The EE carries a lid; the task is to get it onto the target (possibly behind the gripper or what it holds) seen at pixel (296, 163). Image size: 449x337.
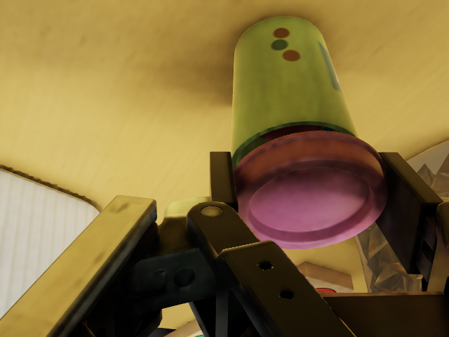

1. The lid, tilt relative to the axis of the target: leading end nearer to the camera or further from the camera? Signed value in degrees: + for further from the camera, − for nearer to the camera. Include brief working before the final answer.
Leading end at (305, 185)
10 mm back along its center line: (310, 210)
If it were straight, that would be at (309, 212)
The difference has a component of 1.6 px nearer to the camera
At about 1.62 px/mm, that's 1.6 / 1.62 = 1.0 mm
Its back end leans asin(1.0 / 10) = 6° that way, so its leading end points further from the camera
=> +6

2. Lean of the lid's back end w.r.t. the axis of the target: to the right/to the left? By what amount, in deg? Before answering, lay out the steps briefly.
Leading end at (305, 185)
10 mm back along its center line: (310, 210)
If it were straight, that would be at (309, 212)
The difference has a component of 0.6 px to the right
At about 3.33 px/mm, that's 0.6 / 3.33 = 0.2 mm
Its back end leans asin(0.2 / 10) = 1° that way, so its leading end points to the left
=> right, 1°

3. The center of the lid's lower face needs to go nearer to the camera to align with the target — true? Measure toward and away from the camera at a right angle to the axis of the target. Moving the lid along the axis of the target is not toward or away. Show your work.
Leading end at (305, 185), target at (296, 163)
Gap along the axis ≈ 13.1 mm
Pushed straight on, it lands at (300, 151)
Its miss has a component of 11.1 px nearer to the camera
Scale that way ≈ 1.72 px/mm
Offset = 11.1 / 1.72 = 6.5 mm
=> no
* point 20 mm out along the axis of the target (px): (303, 214)
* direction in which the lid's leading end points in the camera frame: [-0.04, -0.76, 0.65]
